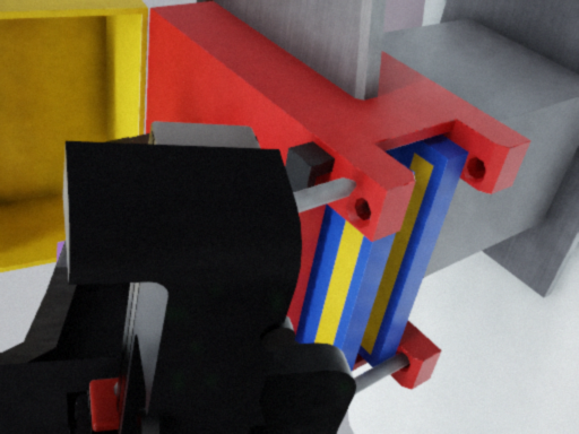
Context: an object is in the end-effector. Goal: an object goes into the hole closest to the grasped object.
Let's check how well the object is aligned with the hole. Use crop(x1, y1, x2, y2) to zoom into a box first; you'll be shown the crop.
crop(260, 110, 430, 280)
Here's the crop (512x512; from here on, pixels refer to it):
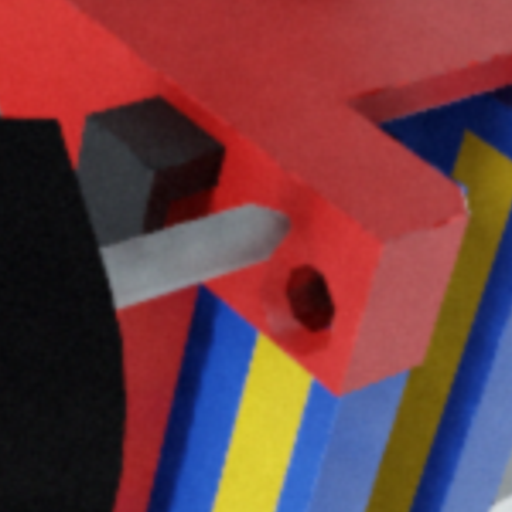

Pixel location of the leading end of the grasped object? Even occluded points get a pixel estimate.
[285, 222]

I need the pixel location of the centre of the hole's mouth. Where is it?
[297, 303]

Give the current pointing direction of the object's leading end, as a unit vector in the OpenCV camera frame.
[0.75, -0.25, 0.62]

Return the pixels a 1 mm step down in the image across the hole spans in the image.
9.3

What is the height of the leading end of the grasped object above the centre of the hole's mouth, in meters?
0.001 m

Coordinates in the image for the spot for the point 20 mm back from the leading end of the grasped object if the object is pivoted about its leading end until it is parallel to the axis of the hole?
[138, 270]

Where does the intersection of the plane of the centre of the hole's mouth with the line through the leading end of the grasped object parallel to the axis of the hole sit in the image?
[294, 219]

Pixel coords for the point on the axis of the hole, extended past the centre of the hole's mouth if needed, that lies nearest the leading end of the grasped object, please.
[287, 306]

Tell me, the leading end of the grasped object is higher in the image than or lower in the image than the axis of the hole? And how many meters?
Higher, 0.008 m

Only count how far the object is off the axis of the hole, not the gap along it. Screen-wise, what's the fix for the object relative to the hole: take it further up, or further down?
Take it further down on the screen.

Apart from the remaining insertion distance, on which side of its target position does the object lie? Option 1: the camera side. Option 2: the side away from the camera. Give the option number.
1

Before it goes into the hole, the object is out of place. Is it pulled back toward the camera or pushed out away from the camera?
Pulled back

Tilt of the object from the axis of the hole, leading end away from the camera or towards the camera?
Away

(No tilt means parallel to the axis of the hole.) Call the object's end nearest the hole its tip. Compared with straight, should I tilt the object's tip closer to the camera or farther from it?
Closer to the camera.

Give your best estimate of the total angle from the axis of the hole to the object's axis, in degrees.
4°
